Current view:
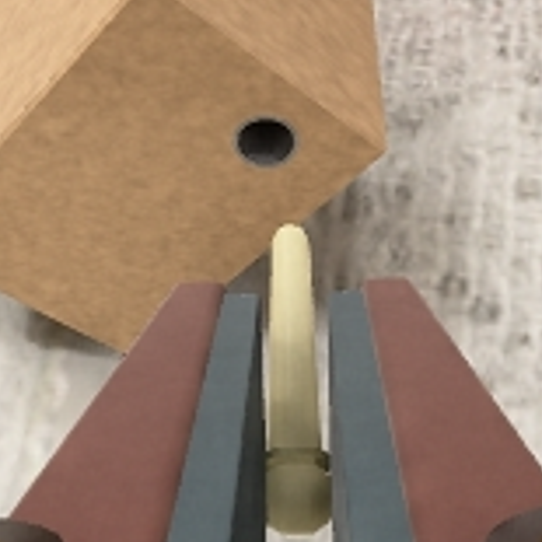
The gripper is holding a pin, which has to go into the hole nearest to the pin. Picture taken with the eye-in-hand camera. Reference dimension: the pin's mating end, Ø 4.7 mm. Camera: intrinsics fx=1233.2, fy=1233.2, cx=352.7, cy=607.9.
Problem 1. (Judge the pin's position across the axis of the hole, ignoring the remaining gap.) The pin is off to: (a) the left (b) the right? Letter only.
b
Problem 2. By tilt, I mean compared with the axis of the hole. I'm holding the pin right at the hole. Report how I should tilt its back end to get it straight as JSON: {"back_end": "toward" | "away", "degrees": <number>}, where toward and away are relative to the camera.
{"back_end": "toward", "degrees": 13}
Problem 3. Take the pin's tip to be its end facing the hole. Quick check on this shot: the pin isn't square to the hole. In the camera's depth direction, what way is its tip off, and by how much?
Toward the camera, 13°
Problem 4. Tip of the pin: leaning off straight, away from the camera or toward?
Toward
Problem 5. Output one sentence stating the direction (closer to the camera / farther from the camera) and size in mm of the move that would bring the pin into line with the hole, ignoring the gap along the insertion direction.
Move it 3 mm farther from the camera.
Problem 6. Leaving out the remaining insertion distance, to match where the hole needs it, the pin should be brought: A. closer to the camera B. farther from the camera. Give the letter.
B
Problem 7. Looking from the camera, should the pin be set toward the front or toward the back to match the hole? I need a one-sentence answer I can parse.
It should be set toward the back.
